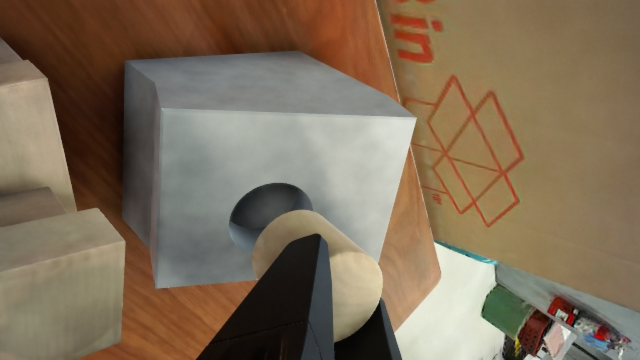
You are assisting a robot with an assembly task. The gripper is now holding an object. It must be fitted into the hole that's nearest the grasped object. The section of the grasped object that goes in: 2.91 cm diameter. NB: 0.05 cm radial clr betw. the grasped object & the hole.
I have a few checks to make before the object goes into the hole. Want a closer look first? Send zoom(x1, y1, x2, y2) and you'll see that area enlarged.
zoom(150, 100, 410, 360)
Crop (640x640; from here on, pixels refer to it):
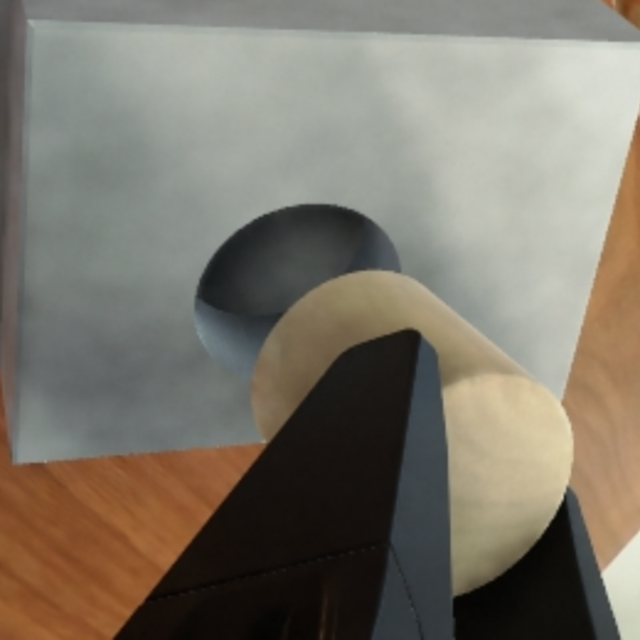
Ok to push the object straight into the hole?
No. Swing the object's back end 11° left and 3° farther from the camera, pivoting on its leading end. Move the object 1.9 mm left and 1.5 mm closer to the camera. Then slide it straight in.
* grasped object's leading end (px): x=352, y=370
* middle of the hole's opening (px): x=300, y=296
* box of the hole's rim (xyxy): [194, 203, 401, 383]
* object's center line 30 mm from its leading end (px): x=470, y=489
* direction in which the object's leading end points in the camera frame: [-0.48, -0.34, 0.81]
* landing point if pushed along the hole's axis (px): x=316, y=298
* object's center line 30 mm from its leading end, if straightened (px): x=430, y=525
